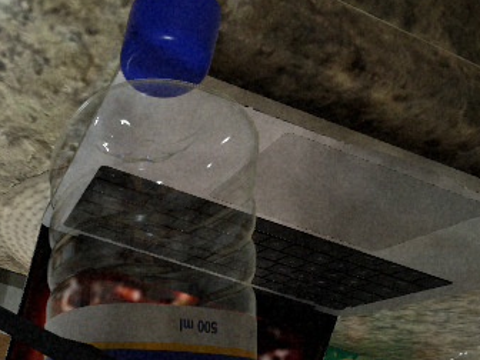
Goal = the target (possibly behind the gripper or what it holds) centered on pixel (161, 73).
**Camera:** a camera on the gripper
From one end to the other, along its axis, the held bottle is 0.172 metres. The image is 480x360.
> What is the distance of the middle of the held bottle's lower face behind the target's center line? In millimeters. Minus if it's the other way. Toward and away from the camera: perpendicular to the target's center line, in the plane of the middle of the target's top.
-3
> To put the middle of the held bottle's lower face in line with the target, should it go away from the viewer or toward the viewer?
away
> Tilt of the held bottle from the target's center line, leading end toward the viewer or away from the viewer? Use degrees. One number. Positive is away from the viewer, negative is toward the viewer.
-2
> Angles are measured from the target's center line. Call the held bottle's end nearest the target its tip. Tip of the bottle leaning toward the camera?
Yes
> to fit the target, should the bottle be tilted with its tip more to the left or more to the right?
right
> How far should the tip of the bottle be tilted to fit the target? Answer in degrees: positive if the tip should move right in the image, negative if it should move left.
+12°
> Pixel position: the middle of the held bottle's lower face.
[147, 128]
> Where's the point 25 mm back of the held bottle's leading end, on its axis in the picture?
[146, 201]
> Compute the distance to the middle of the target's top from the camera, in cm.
20.0 cm
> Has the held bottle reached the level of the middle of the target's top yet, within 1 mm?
no
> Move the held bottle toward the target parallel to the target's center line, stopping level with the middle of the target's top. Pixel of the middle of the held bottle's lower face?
[162, 67]
